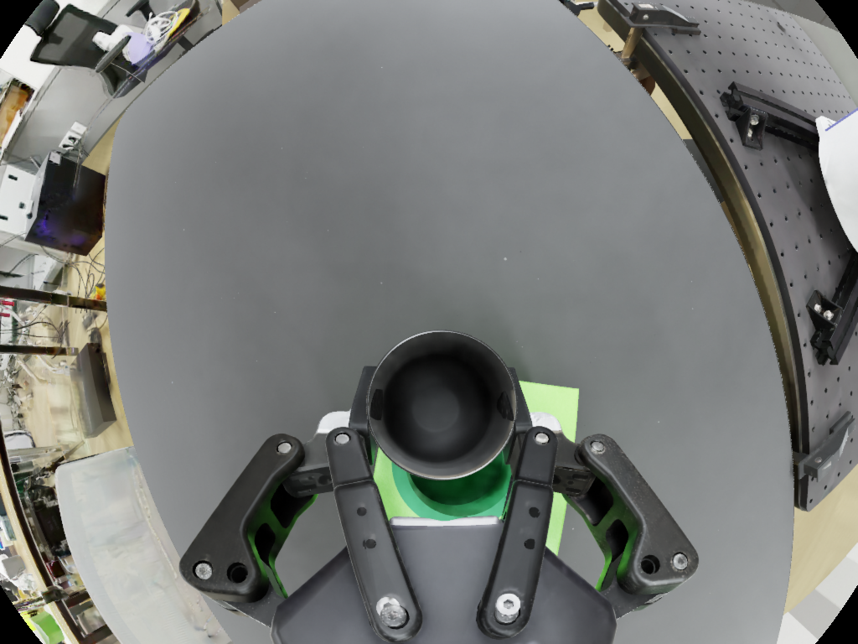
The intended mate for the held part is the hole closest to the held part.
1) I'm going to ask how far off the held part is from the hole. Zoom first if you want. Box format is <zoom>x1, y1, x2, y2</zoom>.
<zoom>200, 240, 600, 640</zoom>
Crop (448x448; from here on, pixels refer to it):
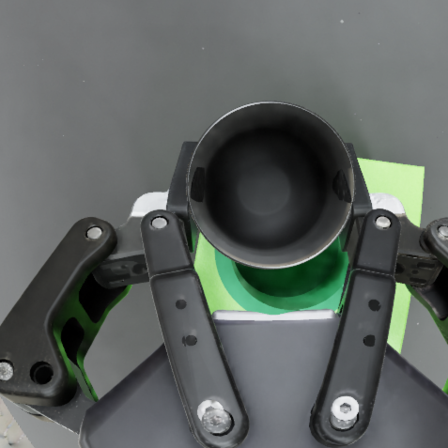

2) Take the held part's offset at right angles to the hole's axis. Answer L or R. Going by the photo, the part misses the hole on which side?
L

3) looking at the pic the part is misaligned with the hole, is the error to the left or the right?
to the left

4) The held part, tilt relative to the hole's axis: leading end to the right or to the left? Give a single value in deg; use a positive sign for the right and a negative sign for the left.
1

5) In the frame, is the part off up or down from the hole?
up

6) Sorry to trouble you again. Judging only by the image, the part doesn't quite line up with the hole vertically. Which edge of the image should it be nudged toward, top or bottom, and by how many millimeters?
Bottom, 27 mm

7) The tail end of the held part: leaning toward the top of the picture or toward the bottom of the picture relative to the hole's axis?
Down

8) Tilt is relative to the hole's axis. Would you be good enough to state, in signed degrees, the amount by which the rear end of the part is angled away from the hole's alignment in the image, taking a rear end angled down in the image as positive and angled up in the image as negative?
+3°
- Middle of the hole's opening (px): [294, 248]
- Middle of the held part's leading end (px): [263, 189]
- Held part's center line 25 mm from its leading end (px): [267, 187]
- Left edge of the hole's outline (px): [230, 249]
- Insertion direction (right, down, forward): [-0.04, 0.33, 0.94]

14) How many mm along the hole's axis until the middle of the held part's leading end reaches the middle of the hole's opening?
Can't tell exactly from nearly end-on: about 0 to 11 mm. A side view would settle it.
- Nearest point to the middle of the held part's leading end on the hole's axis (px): [295, 249]
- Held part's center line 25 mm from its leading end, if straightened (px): [267, 183]
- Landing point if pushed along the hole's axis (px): [263, 189]
